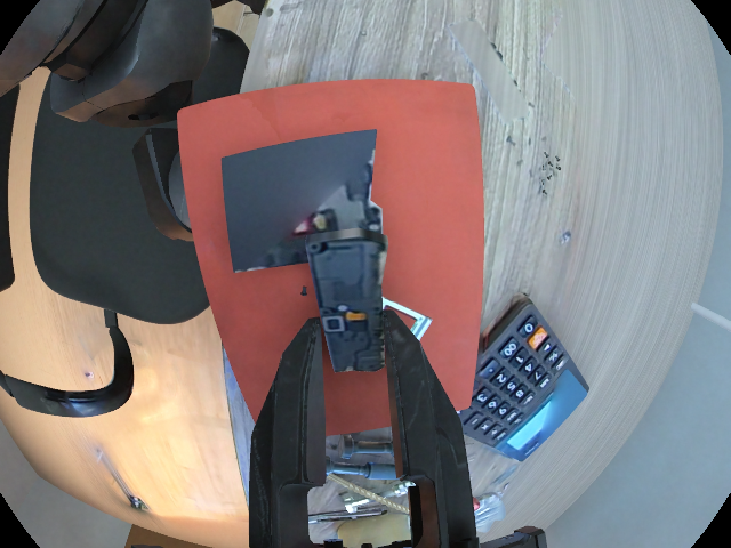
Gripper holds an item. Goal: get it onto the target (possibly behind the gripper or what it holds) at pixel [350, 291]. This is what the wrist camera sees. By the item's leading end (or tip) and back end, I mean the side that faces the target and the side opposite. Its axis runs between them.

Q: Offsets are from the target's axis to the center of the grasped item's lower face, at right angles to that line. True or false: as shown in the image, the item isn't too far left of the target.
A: False

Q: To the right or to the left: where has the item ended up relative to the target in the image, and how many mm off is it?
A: To the left, 0.8 mm

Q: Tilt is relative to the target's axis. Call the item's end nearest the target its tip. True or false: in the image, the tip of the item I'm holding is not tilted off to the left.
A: True

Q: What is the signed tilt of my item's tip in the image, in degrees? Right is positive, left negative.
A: 9°

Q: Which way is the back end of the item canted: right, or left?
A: It's canted left.

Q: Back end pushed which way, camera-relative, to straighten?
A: Toward the camera.

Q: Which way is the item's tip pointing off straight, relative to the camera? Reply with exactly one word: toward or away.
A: toward

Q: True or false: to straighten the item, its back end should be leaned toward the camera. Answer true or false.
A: true
